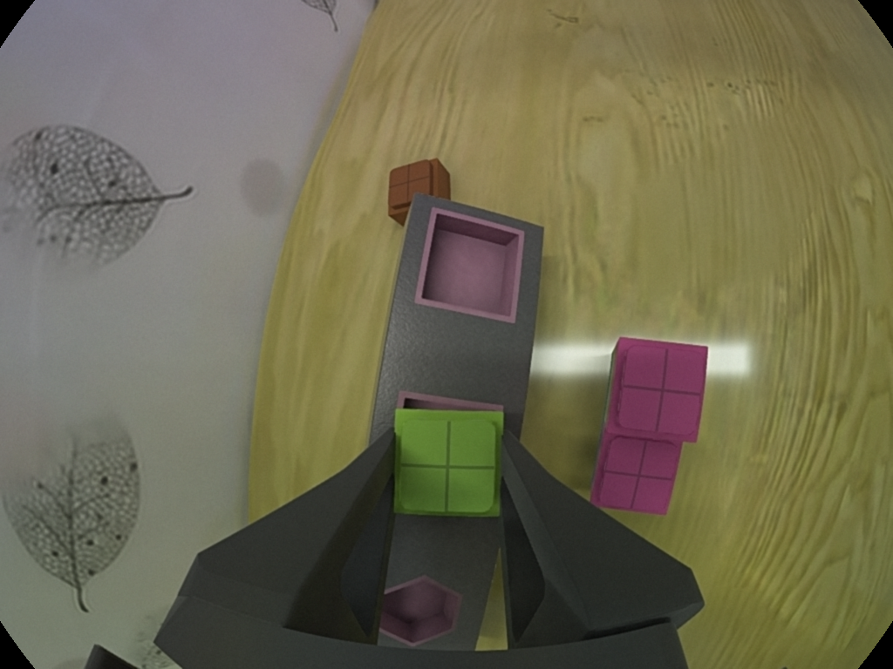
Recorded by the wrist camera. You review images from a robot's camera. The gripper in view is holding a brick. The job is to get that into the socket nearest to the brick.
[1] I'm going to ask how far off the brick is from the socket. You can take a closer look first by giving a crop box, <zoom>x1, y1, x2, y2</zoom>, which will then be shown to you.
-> <zoom>340, 330, 530, 520</zoom>
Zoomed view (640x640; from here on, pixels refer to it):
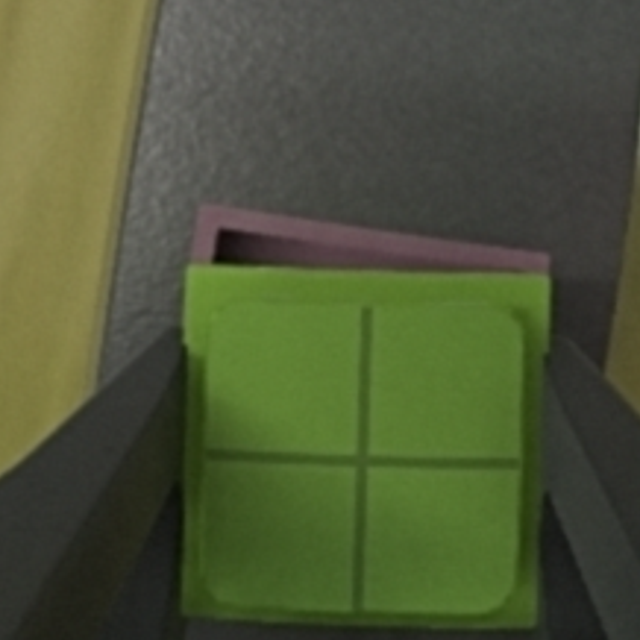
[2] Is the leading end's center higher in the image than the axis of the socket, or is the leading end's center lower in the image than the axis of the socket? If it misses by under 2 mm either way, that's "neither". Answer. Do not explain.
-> neither
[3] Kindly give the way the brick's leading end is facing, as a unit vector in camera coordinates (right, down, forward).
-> [0.02, 0.20, 0.98]
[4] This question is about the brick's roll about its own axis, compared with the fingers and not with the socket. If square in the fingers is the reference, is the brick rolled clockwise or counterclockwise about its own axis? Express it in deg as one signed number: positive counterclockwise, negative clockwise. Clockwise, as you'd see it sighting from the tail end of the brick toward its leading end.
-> 0
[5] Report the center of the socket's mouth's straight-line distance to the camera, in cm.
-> 13.4 cm
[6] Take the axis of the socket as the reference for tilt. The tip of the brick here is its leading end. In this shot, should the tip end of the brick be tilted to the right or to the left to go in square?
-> It should be tilted to the left.
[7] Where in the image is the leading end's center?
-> (365, 424)
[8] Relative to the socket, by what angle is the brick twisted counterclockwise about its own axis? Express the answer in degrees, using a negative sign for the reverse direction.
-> 7
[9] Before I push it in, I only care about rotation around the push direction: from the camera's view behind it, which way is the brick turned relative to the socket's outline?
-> Counterclockwise
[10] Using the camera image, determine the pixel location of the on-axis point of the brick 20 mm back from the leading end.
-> (362, 453)
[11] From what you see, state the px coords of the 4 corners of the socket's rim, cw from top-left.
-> (217, 226), (530, 271), (480, 572), (168, 546)
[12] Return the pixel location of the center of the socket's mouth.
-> (353, 410)
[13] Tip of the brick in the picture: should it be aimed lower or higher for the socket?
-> higher
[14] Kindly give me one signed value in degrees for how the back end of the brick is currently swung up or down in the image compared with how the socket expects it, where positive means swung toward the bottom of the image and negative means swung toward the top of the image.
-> -5°
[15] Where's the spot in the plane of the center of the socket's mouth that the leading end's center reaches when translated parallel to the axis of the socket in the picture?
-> (350, 411)
